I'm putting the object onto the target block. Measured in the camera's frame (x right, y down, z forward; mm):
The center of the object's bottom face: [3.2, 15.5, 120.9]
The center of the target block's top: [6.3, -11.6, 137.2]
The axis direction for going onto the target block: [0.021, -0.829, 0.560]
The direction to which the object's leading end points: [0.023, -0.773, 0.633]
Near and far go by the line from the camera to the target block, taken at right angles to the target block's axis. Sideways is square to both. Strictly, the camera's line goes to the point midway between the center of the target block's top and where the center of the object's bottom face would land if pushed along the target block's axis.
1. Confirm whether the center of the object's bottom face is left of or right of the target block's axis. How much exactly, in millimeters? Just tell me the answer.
2.5 mm left
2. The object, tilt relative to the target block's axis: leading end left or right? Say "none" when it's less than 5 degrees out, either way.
none
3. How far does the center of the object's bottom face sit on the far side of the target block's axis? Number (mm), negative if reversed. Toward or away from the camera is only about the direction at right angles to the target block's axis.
1.6
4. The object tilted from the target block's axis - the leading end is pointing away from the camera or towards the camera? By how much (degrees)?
5 degrees away
